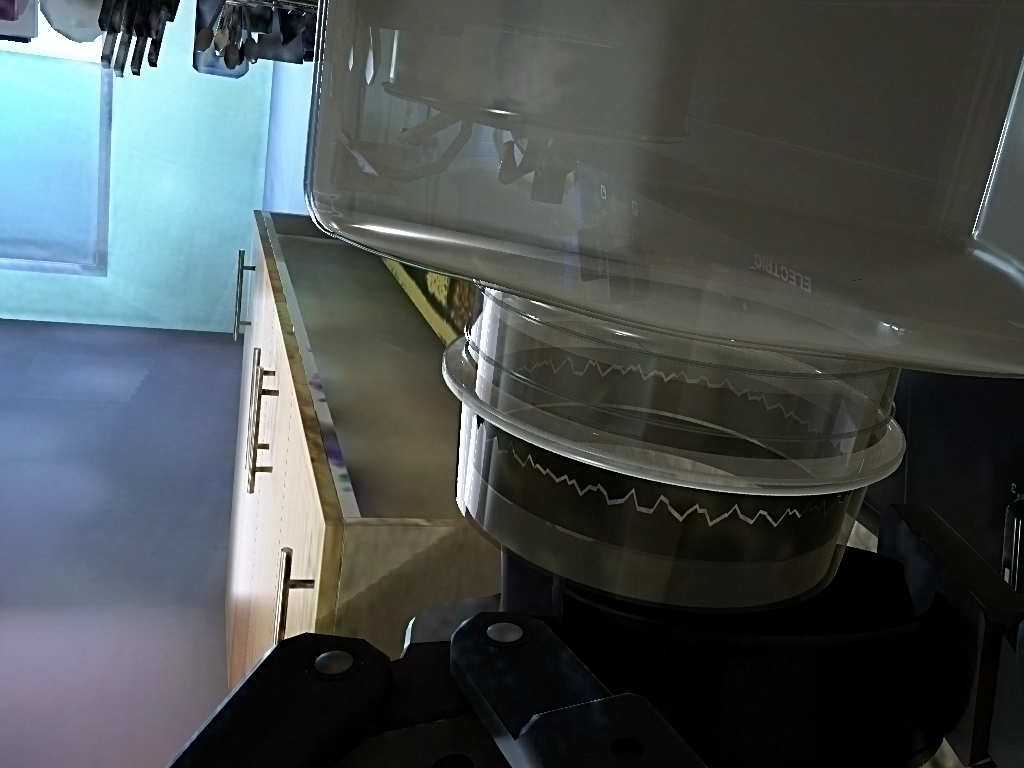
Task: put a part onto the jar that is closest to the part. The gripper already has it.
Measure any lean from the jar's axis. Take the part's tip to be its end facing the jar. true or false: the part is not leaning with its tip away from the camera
false
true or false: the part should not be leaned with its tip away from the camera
true
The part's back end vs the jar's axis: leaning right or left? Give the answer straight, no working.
right
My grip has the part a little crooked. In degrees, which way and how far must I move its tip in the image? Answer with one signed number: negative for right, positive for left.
-11°
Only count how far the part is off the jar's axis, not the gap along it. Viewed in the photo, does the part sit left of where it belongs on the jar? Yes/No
No
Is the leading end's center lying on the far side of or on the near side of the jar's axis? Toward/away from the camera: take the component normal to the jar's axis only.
far side
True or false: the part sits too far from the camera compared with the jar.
True
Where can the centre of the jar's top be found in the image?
(644, 512)
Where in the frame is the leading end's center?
(738, 573)
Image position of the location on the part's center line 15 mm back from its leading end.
(735, 678)
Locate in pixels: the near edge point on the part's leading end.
(727, 634)
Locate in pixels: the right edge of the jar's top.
(840, 559)
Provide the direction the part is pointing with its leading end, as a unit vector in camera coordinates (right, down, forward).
[0.01, -1.00, -0.09]
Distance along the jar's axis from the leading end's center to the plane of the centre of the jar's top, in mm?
11.4 mm
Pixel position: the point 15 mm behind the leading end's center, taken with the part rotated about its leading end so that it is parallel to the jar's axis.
(716, 666)
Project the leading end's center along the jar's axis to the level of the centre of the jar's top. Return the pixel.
(756, 499)
